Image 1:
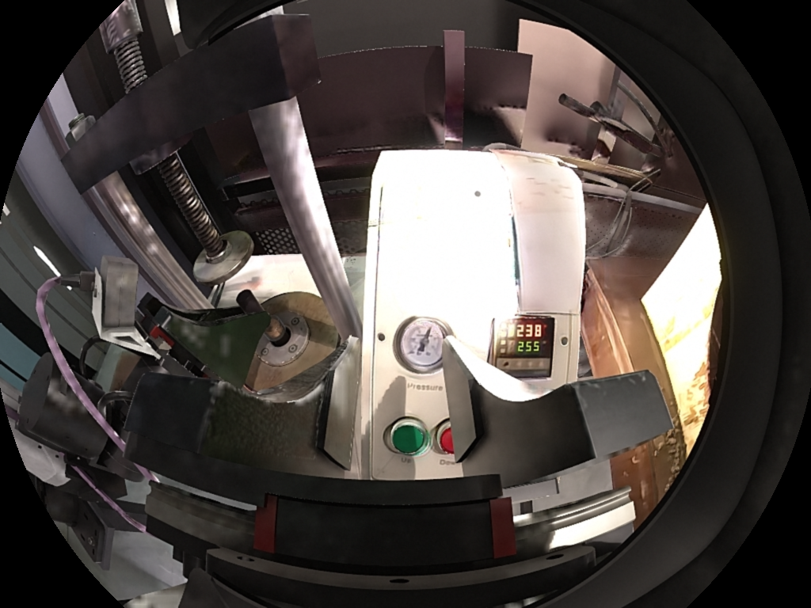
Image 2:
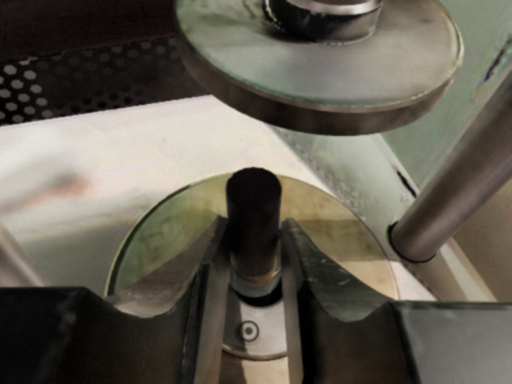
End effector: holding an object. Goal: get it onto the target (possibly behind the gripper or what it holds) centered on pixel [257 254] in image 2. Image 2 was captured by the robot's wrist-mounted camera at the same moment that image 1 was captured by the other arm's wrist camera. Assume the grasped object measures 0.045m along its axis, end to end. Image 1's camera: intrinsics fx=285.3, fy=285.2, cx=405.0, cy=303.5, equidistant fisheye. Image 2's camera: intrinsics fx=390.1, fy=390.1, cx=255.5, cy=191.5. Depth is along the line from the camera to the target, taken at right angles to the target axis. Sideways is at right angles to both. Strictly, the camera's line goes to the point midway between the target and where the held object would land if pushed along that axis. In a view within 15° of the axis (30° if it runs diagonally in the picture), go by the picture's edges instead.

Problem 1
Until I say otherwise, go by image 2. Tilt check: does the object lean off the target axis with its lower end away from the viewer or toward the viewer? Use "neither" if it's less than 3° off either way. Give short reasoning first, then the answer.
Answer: If it were straight, the object would be seen about 27° from end-on
It's seen about 29° from end-on
Its tail end leans 29 - 27 = 2° away from the viewer, so its lower end points toward the viewer
=> neither
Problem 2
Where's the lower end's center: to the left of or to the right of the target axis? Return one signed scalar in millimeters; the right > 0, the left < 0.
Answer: -1.1
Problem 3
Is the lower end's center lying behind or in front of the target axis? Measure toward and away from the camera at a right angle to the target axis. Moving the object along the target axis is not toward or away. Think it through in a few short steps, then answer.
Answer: Image 2: lower end at (253, 257), target at (257, 254)
Image 1: lower end at (264, 323), target at (269, 323)
Let g be the gap along the axis, d the offset away from image 2's camera, and s the offset to the right in image 2
s ≈ -1.1 mm
In image 2 it looks -1.6 mm out along the axis: 0.46 g + 0.89 d + 0.01 s = -1.6
In image 1 it looks 4.0 mm out along the axis: 0.68 g + 0.11 d - 0.72 s = 4.0
Solving: g = 5.5 mm, d = -4.6 mm
=> In front
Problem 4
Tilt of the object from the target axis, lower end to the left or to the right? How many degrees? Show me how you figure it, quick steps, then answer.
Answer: Lower end at (253, 257)
30 mm back along its center line: (253, 214)
If it were straight, that would be at (261, 217)
The difference has a component of 8.3 px to the left
At about 2.93 px/mm, that's 8.3 / 2.93 = 2.8 mm
Its tail end leans asin(2.8 / 30) = 5° that way, so its lower end points to the right
=> 5° right
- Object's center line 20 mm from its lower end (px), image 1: (255, 311)
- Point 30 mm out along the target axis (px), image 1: (257, 307)
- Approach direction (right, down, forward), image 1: [0.06, 0.58, 0.81]
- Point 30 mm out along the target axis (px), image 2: (265, 216)
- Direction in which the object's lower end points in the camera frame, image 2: [0.00, 0.63, 0.78]
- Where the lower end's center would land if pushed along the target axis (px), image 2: (252, 263)
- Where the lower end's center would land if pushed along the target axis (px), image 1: (266, 326)
